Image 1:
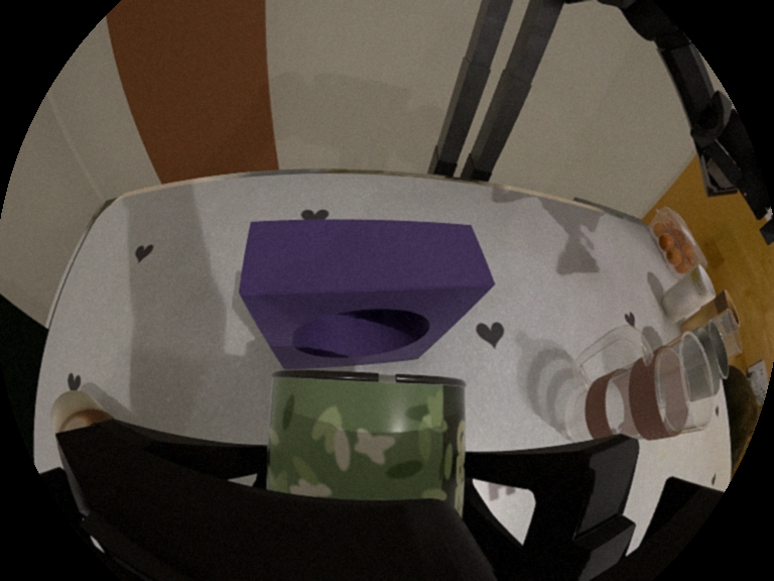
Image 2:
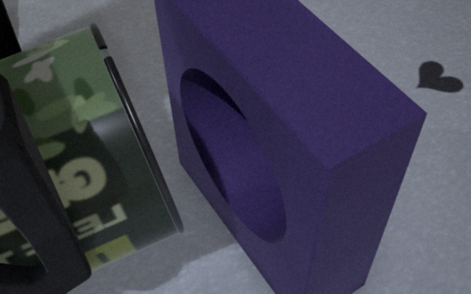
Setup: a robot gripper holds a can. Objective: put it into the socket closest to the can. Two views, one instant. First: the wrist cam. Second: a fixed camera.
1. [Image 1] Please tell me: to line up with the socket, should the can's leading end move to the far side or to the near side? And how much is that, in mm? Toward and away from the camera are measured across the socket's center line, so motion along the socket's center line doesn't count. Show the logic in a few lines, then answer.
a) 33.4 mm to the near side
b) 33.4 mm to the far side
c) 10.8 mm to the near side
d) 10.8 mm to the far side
Image 1: leading end at [368, 383], socket at [361, 338]
Image 2: leading end at [141, 128], socket at [228, 157]
Let g be the gap along the axis, d the offset away from image 1's camera, and s the offset to the right in image 1
s ≈ 0.8 mm
In image 1 it looks 17.6 mm out along the axis: 0.95 g + 0.32 d = 17.6
In image 2 it looks -21.8 mm across the axis (down is positive): 0.67 d + 0.74 s = -21.8
Solving: g = 29.8 mm, d = -33.4 mm
Answer: b

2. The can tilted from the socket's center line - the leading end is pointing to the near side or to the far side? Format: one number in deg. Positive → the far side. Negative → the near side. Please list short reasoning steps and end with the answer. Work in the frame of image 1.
If it were straight, the can would be seen about 80° from end-on
It's seen about 85° from end-on
Its rear end leans 85 - 80 = 5° to the far side, so its leading end points to the near side
Answer: -5
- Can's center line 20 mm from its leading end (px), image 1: [366, 433]
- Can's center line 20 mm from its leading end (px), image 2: [83, 152]
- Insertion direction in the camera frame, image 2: [0.84, -0.44, 0.32]
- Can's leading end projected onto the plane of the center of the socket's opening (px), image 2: [219, 91]
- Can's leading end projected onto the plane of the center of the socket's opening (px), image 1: [359, 313]

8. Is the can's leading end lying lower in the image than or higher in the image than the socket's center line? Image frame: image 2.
Higher

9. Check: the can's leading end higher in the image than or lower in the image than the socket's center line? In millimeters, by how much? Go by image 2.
Higher, 23.1 mm
